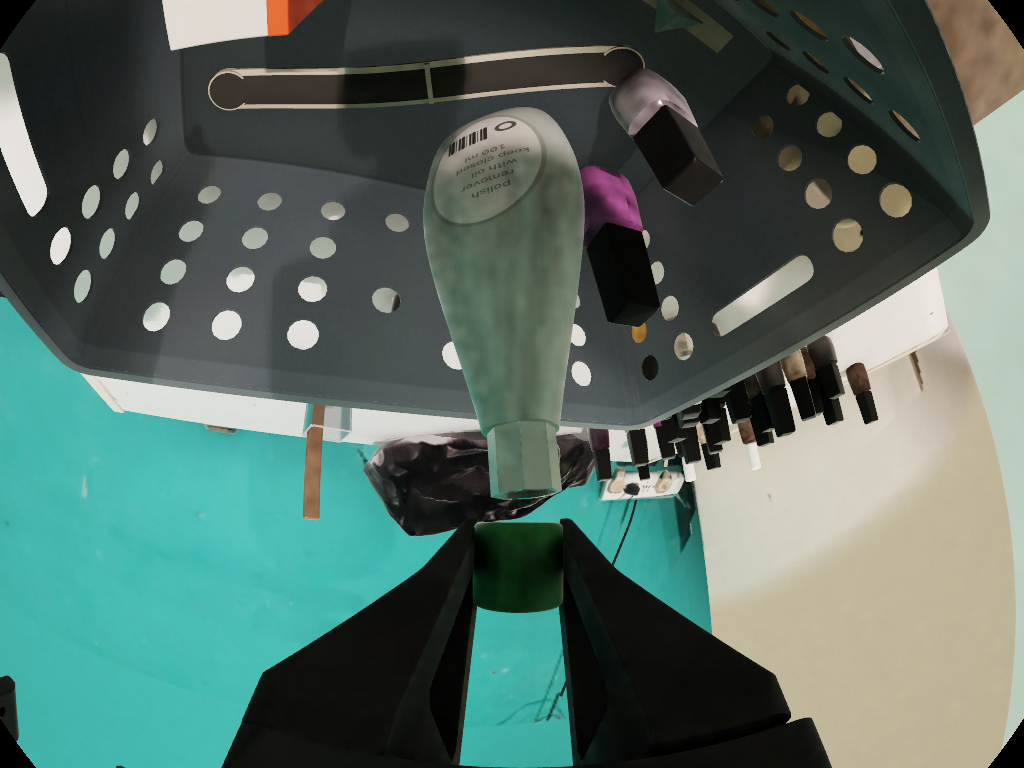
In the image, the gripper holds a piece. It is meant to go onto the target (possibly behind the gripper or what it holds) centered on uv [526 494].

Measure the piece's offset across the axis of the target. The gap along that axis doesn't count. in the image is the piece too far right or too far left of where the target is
too far left

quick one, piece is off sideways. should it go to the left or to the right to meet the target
to the right

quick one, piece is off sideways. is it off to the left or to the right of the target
to the left

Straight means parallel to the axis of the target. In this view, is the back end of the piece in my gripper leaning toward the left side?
Yes

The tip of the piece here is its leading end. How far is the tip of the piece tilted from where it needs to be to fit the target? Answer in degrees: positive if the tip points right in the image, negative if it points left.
+5.1°

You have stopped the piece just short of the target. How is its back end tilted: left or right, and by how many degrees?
Left, 5.1°

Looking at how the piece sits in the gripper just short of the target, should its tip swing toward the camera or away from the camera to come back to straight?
Its tip should swing 4.1° away from the camera.

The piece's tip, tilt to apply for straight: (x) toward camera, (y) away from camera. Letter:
y
